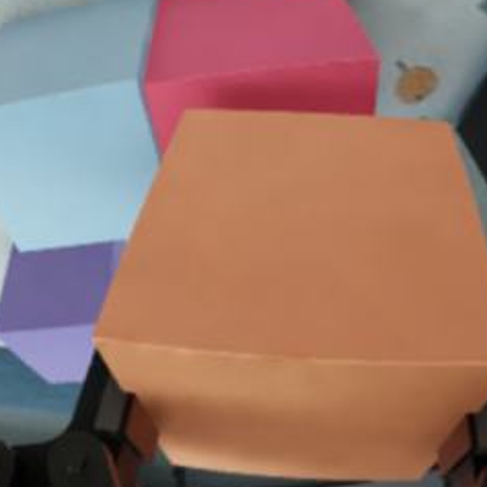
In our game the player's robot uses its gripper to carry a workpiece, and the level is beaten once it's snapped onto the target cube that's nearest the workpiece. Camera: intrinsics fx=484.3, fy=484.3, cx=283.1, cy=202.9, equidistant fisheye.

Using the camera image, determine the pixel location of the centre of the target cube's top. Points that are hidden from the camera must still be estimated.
(270, 158)
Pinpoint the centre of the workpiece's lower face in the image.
(312, 211)
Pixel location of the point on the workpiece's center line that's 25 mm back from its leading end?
(308, 275)
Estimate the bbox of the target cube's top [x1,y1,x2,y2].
[140, 57, 382, 237]
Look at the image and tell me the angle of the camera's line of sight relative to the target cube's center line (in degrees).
43
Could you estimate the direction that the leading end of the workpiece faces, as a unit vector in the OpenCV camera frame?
[0.08, -0.68, 0.73]
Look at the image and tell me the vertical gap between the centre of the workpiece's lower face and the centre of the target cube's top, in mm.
24.6
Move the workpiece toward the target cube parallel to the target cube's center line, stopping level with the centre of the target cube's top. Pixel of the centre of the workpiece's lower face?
(299, 157)
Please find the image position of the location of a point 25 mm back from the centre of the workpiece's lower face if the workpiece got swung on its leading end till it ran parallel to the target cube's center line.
(328, 279)
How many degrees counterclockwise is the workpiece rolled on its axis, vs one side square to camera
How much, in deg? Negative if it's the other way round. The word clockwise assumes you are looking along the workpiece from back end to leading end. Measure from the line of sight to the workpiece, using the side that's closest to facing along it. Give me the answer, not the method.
0
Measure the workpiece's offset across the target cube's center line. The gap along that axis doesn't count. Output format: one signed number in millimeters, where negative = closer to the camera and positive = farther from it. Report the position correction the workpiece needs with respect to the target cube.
-2.0
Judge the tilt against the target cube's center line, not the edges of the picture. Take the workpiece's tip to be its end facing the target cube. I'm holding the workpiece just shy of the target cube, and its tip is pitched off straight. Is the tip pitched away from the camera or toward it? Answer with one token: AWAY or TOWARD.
AWAY
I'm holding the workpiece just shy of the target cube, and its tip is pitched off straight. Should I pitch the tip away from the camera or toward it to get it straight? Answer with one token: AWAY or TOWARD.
TOWARD
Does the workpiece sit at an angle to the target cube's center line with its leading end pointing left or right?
Right
